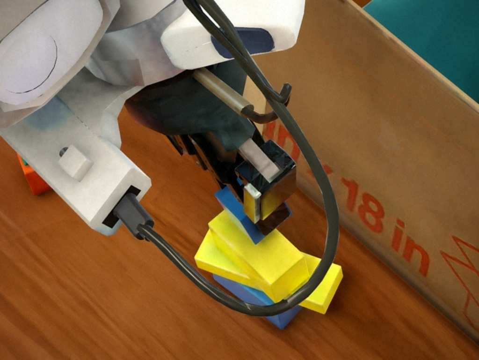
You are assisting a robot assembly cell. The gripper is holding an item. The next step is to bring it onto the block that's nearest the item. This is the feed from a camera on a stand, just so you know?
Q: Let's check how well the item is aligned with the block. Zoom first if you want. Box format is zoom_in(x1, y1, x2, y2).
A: zoom_in(130, 140, 350, 360)
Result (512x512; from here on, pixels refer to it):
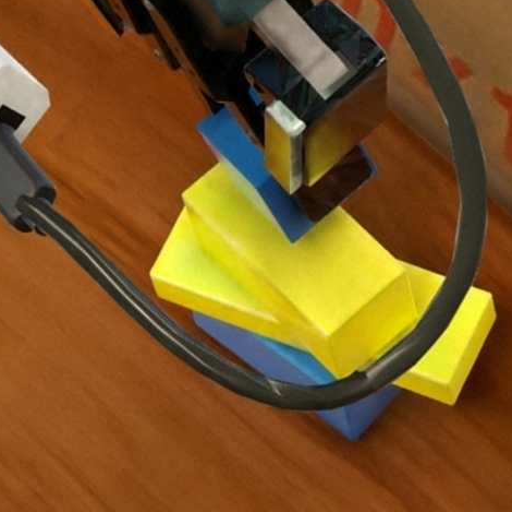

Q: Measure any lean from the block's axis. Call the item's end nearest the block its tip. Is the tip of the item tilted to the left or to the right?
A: The tip is tilted to the right.

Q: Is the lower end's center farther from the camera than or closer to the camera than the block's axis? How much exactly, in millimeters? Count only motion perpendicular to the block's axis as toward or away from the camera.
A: Farther, 7.8 mm

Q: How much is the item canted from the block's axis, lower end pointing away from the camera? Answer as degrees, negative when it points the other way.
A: -7

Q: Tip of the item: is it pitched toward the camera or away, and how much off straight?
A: Toward, 7°

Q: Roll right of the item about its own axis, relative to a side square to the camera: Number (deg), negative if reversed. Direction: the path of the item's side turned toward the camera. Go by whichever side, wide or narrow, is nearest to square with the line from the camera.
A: 10

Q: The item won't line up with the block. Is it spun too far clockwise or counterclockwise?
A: It's spun 4° too far clockwise.

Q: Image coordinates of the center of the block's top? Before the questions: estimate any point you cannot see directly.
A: [292, 230]

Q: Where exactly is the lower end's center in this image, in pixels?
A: [305, 178]

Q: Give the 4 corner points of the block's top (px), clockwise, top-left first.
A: [179, 193], [258, 127], [407, 268], [327, 337]

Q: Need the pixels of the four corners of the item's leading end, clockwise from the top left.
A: [232, 183], [318, 111], [380, 172], [293, 246]

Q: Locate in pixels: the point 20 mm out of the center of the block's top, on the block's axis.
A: [282, 195]

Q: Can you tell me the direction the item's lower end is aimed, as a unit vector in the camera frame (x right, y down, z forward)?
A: [0.33, 0.54, 0.78]

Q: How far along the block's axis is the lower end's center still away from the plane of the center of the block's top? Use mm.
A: 11.6 mm

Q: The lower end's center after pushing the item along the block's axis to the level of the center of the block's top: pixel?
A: [311, 198]
